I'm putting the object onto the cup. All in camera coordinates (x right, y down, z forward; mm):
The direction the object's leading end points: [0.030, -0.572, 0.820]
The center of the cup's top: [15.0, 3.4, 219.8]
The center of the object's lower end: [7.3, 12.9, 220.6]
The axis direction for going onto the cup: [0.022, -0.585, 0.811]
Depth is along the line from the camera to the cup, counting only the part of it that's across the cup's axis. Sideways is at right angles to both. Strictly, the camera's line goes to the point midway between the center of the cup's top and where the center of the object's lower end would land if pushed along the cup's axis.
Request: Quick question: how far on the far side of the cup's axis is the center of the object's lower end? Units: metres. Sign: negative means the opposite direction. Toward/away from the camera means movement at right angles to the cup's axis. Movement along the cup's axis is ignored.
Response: 0.0078
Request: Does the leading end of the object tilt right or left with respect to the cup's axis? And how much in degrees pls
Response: 0°
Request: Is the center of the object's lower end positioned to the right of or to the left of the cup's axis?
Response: left
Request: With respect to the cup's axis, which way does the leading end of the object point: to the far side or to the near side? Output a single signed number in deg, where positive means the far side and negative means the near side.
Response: 1
